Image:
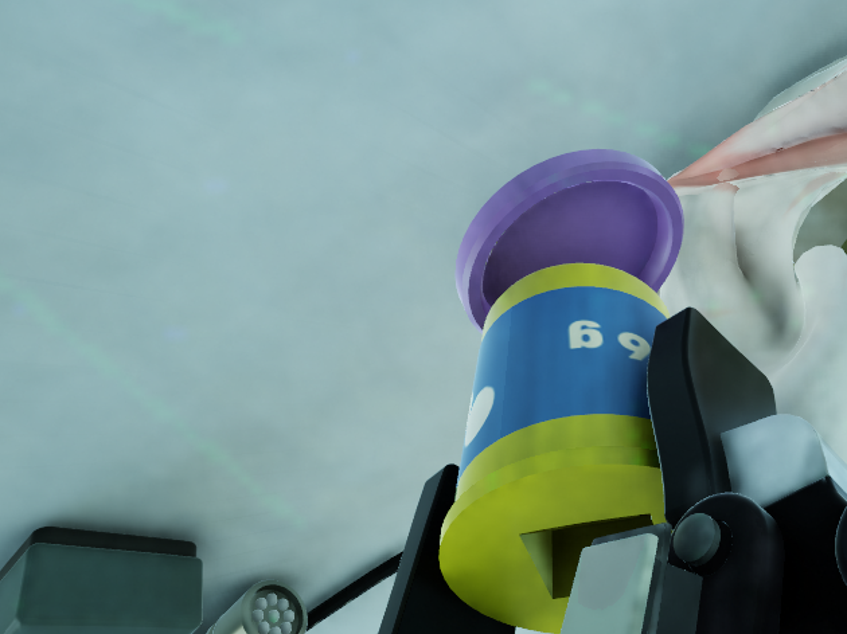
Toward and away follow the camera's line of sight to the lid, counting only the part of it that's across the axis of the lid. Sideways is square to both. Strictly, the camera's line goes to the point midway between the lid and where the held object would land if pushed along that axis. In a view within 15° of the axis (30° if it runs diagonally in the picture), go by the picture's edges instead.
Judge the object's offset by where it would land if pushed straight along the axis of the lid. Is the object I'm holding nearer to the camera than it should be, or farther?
It's farther than it should be.

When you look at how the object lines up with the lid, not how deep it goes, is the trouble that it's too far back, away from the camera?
Yes

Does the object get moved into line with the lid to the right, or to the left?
right

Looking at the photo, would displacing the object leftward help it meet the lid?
No

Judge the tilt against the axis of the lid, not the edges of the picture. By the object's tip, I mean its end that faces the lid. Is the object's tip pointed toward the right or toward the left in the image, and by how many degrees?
Toward the right, 17.7°

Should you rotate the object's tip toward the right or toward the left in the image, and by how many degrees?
Toward the left, 17.7°

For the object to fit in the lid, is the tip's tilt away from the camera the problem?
Yes
